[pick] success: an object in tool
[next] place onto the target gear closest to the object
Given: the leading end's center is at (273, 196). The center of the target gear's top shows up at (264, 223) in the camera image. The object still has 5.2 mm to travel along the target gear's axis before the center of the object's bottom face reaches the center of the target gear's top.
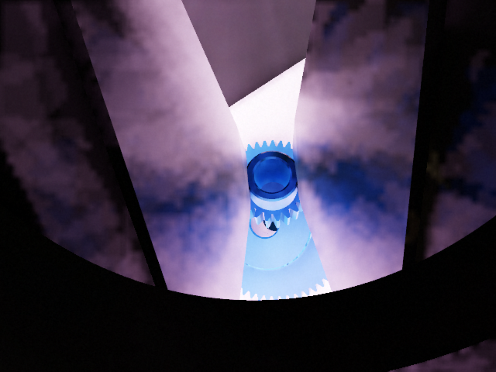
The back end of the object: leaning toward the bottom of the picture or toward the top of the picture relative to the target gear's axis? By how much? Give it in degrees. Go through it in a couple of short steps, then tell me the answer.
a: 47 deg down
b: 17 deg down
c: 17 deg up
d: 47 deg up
Leading end at (273, 196)
20 mm back along its center line: (271, 175)
If it were straight, that would be at (259, 196)
The difference has a component of 21.2 px toward the top of the picture
At about 3.55 px/mm, that's 21.2 / 3.55 = 6.0 mm
Its back end leans asin(6.0 / 20) = 17° that way, so its leading end points toward the bottom of the picture
=> c
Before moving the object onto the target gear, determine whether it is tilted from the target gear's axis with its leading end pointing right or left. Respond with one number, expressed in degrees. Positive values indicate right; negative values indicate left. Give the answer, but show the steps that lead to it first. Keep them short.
Leading end at (273, 196)
20 mm back along its center line: (271, 175)
If it were straight, that would be at (259, 196)
The difference has a component of 11.2 px right
At about 3.48 px/mm, that's 11.2 / 3.48 = 3.2 mm
Its back end leans asin(3.2 / 20) = 9° that way, so its leading end points left
=> -9
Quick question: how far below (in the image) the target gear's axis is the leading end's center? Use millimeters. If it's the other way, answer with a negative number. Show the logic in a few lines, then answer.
Leading end at (273, 196), target gear at (264, 223)
Gap along the axis ≈ 5.2 mm
Pushed straight on, it lands at (275, 196)
Its miss has a component of 27.3 px toward the top of the picture
Scale that way ≈ 2.83 px/mm
Offset = 27.3 / 2.83 = 9.6 mm
=> -9.6
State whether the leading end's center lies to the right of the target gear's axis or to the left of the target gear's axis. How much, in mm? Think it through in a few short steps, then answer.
Leading end at (273, 196), target gear at (264, 223)
Gap along the axis ≈ 5.2 mm
Pushed straight on, it lands at (275, 196)
Its miss has a component of 11.5 px right
Scale that way ≈ 2.78 px/mm
Offset = 11.5 / 2.78 = 4.1 mm
=> 4.1 mm right
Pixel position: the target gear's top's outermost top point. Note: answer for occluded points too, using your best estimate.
(264, 176)
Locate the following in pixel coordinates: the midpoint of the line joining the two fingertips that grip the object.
(268, 165)
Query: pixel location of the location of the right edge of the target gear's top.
(312, 224)
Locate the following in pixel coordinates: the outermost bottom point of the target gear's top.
(264, 270)
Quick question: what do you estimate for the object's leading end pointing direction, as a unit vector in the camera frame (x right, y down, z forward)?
[0.09, 0.32, 0.94]
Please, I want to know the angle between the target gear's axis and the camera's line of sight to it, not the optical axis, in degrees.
13
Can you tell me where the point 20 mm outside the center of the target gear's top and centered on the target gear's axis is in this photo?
(250, 228)
